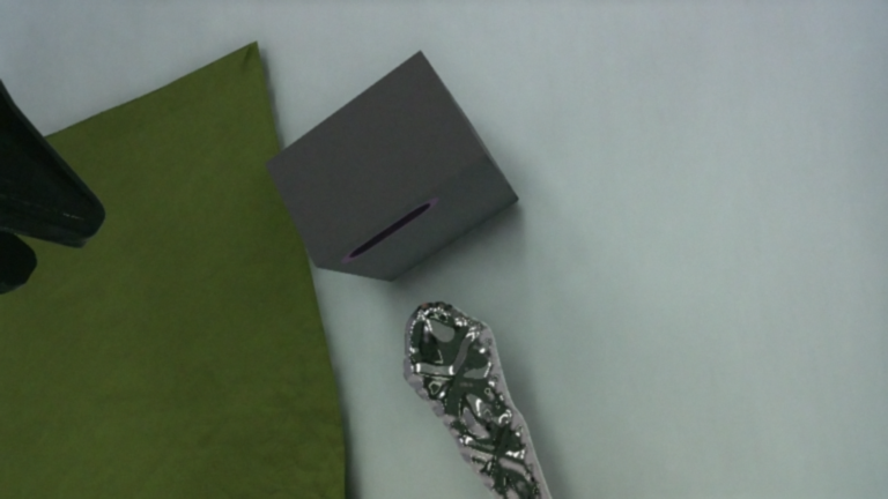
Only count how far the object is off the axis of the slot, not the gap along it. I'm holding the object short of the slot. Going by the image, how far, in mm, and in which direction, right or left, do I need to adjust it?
2 mm, right
